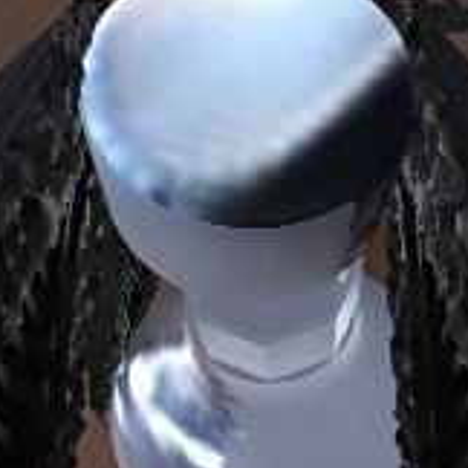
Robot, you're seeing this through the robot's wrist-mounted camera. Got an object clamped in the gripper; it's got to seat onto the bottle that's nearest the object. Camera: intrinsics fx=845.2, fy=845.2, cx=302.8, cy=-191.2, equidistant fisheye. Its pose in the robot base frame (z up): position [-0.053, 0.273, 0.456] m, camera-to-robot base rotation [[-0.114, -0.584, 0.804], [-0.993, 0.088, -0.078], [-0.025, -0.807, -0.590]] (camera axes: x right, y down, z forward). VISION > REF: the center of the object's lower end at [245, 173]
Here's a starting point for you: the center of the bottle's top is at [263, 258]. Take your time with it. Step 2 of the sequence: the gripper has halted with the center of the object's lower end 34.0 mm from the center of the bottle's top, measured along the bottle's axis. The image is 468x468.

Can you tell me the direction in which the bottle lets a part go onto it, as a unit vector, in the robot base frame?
[0.00, 0.00, -1.00]

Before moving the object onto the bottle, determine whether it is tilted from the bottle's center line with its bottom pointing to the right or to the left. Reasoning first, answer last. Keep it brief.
Bottom at [245, 173]
20 mm back along its center line: [245, 84]
If it were straight, that would be at [231, 80]
The difference has a component of 13.3 px to the right
At about 9.67 px/mm, that's 13.3 / 9.67 = 1.4 mm
Its upper end leans asin(1.4 / 20) = 4° that way, so its bottom points to the left
Final answer: Left

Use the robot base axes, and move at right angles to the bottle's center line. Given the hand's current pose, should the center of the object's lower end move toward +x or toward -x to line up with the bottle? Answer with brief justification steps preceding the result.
Move to the right ≈ 0.5 mm, along [0.06, -1.00, 0.00]
Move further from the camera ≈ 3.2 mm, along [1.00, 0.06, 0.00]
x: 0.5 × 0.06 + 3.2 × 1.0 = 3.2 mm
Final answer: +x

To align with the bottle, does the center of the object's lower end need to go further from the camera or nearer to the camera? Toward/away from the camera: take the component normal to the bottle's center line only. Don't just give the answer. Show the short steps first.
Bottom at [245, 173], bottle at [263, 258]
Gap along the axis ≈ 34.0 mm
Pushed straight on, it lands at [263, 276]
Its miss has a component of 18.3 px nearer to the camera
Scale that way ≈ 5.68 px/mm
Offset = 18.3 / 5.68 = 3.2 mm
Final answer: Further

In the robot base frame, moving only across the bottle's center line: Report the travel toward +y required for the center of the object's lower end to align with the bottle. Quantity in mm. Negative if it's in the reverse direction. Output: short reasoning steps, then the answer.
Move to the right ≈ 0.5 mm, along [0.06, -1.00, 0.00]
Move further from the camera ≈ 3.2 mm, along [1.00, 0.06, 0.00]
y: 0.5 × -1.0 + 3.2 × 0.06 = -0.3 mm
Final answer: -0.3

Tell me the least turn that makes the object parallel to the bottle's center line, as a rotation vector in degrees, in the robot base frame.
[-4, 2, 0]

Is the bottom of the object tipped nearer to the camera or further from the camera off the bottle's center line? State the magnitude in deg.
2 degrees further

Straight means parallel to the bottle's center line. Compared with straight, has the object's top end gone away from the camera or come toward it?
Toward
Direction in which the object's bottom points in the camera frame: [-0.05, 0.79, 0.61]
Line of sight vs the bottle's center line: 24 degrees
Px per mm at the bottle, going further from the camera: 5.6
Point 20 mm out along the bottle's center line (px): [254, 201]
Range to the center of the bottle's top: 13.8 cm
